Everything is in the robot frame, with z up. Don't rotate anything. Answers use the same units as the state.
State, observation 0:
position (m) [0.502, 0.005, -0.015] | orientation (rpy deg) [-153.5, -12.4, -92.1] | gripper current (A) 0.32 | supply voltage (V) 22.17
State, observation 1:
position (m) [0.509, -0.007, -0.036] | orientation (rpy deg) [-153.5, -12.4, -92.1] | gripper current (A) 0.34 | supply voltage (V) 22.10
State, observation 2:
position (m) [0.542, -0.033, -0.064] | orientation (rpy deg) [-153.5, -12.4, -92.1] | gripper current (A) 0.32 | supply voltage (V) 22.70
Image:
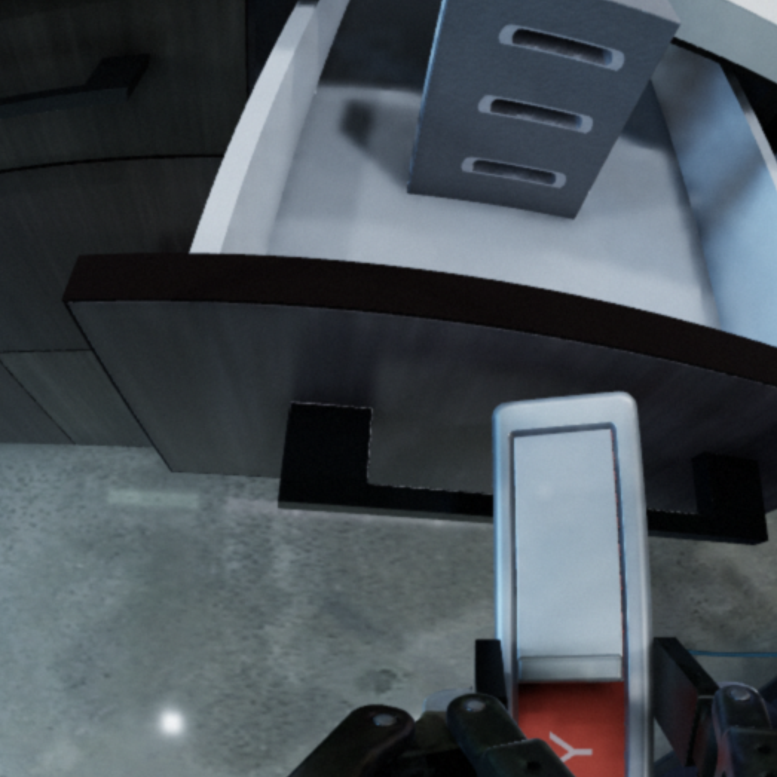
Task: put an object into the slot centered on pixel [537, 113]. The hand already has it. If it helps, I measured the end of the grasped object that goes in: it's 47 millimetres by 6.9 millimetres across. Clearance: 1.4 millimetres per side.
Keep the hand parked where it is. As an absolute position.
[0.542, -0.033, -0.064]
